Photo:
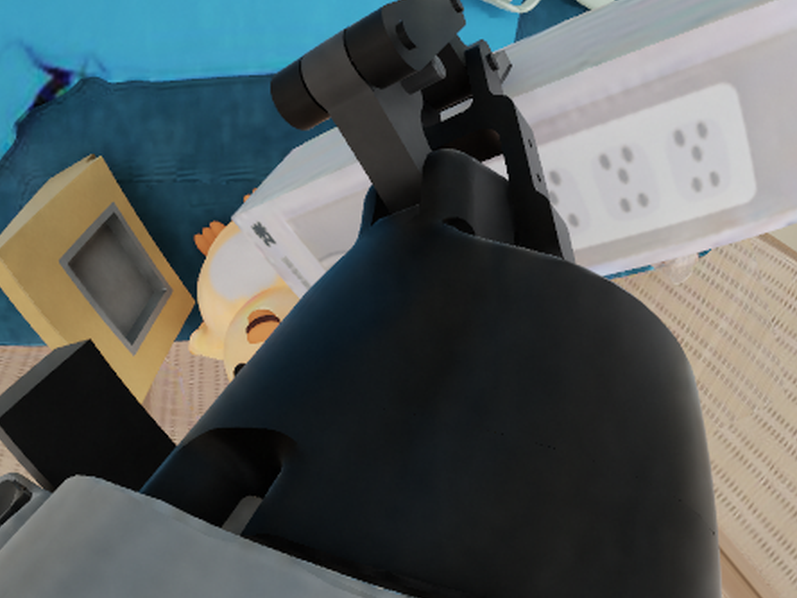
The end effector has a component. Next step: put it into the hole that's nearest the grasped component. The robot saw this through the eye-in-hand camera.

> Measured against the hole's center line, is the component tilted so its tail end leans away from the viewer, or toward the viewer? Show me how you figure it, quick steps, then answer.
If it were straight, the component would be seen about 65° from end-on
It's seen about 44° from end-on
Its tail end leans 65 - 44 = 21° toward the viewer, so its leading end points away from the viewer
Answer: Toward
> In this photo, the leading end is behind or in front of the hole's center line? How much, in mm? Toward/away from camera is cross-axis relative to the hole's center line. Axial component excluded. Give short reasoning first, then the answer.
Leading end at (306, 236), hole at (121, 278)
Gap along the axis ≈ 169.3 mm
Pushed straight in, it lands at (107, 281)
Its miss has a component of 13.8 px toward the viewer
Scale that way ≈ 0.97 px/mm
Offset = 13.8 / 0.97 = 14.2 mm
Answer: In front, 14.2 mm
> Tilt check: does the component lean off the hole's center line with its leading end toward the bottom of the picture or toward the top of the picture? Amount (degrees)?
Down, 3 deg
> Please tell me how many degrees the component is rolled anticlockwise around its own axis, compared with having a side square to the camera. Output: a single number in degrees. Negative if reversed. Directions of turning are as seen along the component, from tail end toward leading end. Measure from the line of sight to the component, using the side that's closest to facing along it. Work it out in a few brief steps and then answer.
Across its leading end, its midline runs from (263, 180) to (347, 286)
Square to the camera, that would run from (285, 168) to (329, 303)
So it's rolled about 28° anticlockwise
Answer: 28
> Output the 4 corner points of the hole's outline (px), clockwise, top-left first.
(114, 211), (167, 289), (132, 346), (67, 263)
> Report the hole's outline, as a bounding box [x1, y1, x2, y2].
[67, 211, 167, 346]
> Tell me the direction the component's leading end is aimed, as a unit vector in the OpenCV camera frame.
[-0.78, 0.27, 0.56]
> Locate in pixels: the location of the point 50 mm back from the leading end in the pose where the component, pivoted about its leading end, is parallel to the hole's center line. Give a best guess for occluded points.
(392, 215)
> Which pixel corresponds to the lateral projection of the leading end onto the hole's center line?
(316, 233)
